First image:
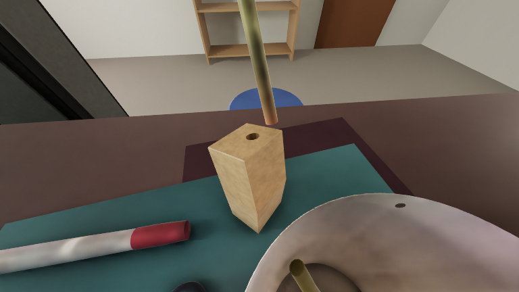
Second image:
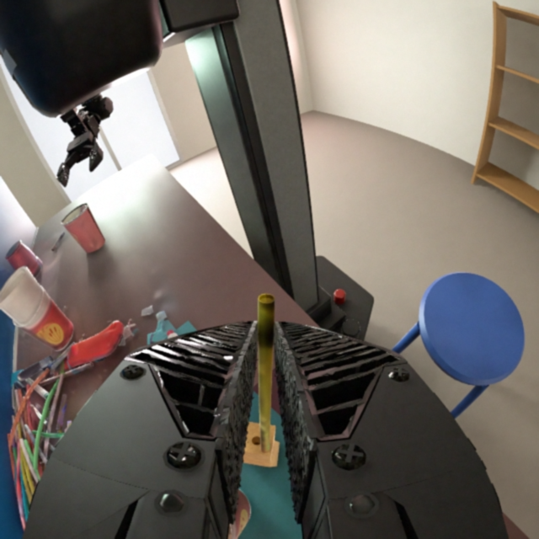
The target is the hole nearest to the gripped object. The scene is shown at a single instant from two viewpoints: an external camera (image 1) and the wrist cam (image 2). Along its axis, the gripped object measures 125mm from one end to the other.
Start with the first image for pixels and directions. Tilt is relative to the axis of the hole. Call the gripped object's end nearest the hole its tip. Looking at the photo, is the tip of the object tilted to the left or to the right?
To the right.
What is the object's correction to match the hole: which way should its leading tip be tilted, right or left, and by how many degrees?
Left, 5 degrees
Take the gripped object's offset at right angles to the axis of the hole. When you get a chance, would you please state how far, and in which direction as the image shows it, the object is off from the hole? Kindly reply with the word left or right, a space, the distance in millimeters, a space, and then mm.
right 10.4 mm
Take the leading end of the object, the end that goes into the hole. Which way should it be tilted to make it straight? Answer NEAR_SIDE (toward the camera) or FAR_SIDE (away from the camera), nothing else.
FAR_SIDE
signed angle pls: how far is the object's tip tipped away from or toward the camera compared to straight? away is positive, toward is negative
-3°
